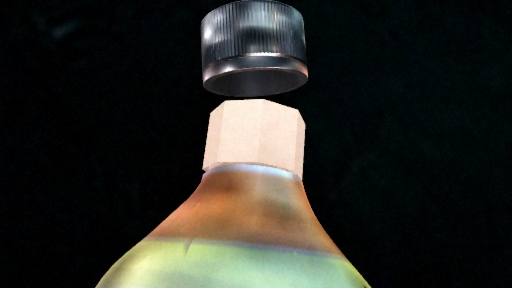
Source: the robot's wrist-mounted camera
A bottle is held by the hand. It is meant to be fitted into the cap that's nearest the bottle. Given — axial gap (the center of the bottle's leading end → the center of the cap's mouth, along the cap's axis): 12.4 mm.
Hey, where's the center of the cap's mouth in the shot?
(255, 83)

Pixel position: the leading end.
(258, 118)

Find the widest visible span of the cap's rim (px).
90

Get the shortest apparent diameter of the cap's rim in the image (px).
24

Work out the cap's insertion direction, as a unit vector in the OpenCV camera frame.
[-0.06, -0.99, 0.11]

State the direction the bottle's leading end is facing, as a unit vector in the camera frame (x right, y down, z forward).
[0.10, -0.95, 0.30]

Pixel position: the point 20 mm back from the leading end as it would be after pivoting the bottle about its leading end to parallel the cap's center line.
(262, 194)

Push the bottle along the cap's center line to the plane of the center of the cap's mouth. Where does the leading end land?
(255, 72)

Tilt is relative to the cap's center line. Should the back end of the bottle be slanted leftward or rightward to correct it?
It should be slanted rightward.

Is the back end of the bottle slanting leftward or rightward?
It slants leftward.

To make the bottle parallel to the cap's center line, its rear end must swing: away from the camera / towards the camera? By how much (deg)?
12° away

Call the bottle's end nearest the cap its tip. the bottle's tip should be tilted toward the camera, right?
yes

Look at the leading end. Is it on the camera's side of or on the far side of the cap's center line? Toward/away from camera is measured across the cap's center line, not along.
camera's side

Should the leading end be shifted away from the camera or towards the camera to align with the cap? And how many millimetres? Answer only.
11 mm away
